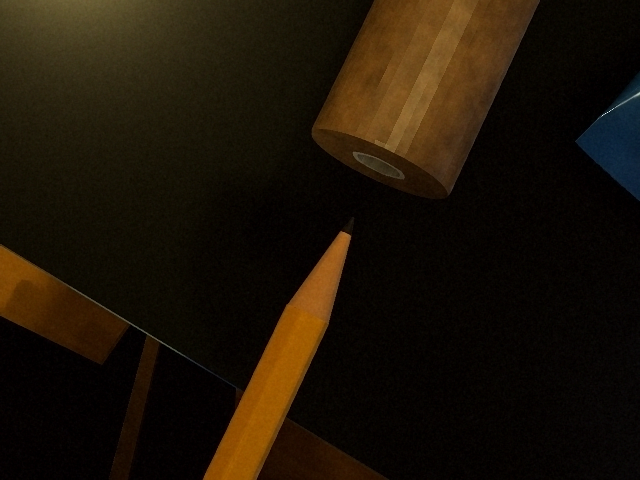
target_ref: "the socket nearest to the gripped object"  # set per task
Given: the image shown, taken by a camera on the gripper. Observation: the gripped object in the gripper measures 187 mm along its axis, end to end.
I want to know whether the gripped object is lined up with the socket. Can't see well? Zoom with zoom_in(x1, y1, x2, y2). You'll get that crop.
zoom_in(110, 100, 430, 420)
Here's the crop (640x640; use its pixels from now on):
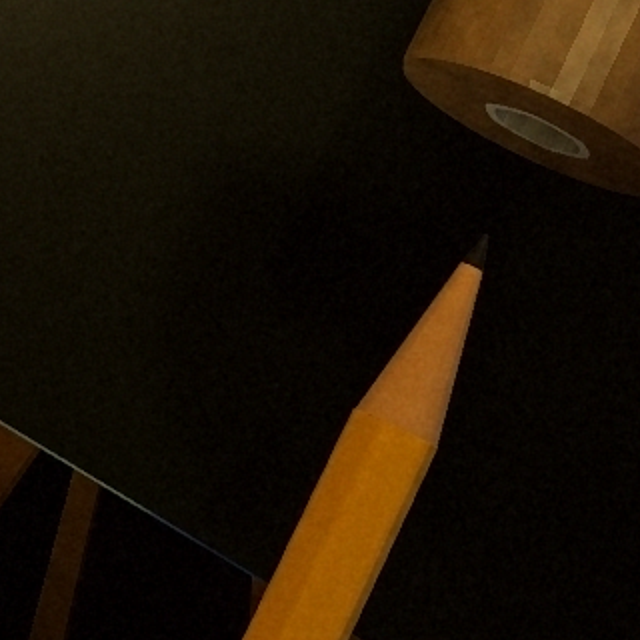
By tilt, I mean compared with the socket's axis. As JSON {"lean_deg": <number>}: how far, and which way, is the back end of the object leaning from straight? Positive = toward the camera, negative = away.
{"lean_deg": 5.0}
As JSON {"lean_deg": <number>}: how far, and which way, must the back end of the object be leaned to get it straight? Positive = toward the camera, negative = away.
{"lean_deg": -5.0}
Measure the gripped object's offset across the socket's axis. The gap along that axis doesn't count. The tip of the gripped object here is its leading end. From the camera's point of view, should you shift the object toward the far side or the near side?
The far side
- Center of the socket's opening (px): (537, 131)
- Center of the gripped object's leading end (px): (487, 234)
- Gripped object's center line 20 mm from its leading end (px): (379, 463)
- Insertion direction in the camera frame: [0.43, -0.90, 0.07]
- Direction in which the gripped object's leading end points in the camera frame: [0.43, -0.89, 0.16]
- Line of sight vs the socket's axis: 77.6°
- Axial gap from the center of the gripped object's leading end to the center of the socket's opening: 10 mm
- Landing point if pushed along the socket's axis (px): (541, 121)
